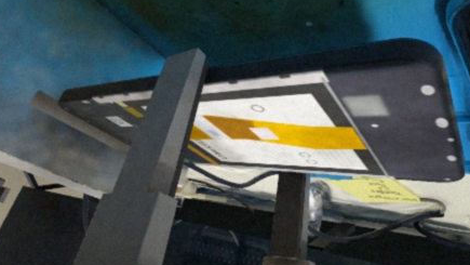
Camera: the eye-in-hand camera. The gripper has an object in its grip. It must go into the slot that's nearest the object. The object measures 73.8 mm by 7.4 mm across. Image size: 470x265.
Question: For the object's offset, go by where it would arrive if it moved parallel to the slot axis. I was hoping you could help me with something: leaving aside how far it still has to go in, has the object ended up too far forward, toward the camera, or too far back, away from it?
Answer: back
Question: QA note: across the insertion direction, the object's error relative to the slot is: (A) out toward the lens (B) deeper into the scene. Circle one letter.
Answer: B
